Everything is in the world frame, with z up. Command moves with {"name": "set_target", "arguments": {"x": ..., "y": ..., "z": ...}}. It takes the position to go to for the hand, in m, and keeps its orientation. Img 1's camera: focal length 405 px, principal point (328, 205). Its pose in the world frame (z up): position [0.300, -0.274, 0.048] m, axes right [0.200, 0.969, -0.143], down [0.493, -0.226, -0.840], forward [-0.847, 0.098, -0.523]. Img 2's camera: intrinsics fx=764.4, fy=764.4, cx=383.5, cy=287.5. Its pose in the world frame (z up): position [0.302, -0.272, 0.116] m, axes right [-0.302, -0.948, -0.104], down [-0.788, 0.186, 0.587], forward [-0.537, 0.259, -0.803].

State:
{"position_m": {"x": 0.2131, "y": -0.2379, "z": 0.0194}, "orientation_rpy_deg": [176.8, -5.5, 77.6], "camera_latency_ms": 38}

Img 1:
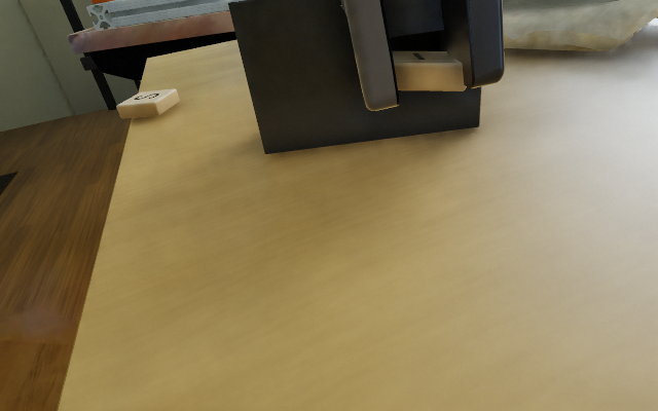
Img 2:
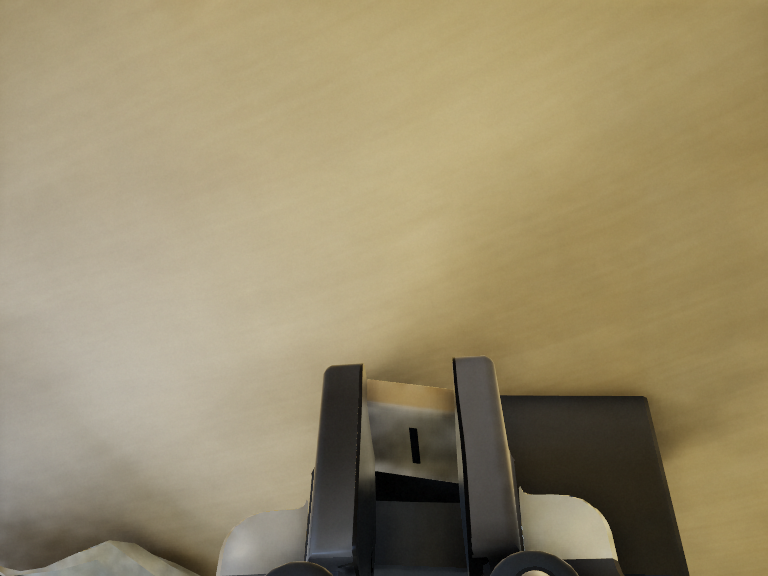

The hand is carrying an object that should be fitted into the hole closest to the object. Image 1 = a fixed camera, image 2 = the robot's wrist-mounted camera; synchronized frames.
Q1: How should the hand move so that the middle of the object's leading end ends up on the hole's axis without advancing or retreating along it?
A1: {"name": "set_target", "arguments": {"x": 0.2131, "y": -0.2380, "z": 0.0219}}

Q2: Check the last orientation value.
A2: [176.8, -5.5, 77.6]

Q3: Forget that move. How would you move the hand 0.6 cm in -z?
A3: {"name": "set_target", "arguments": {"x": 0.2131, "y": -0.2379, "z": 0.0134}}
